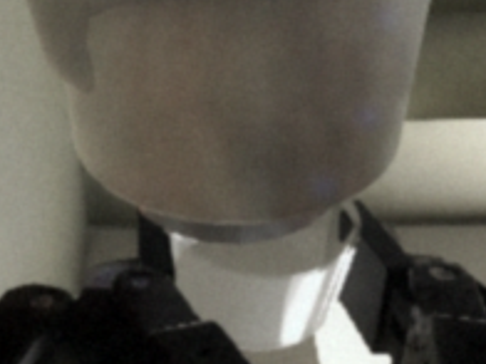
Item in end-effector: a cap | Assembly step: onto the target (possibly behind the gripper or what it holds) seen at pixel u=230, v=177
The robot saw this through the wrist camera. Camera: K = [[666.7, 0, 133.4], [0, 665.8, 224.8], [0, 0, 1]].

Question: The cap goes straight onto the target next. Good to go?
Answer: No. Swing the cap's back end 4 degrees to the right, pivoting on its leading end. Shift the cap 6.3 mm to the left and 17.2 mm nearer to the camera. Then push it straight on.
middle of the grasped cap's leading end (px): [258, 208]
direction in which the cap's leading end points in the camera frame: [0.00, -0.76, -0.65]
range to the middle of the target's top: 13.2 cm
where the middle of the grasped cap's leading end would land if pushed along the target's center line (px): [263, 132]
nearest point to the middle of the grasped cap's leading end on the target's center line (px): [227, 256]
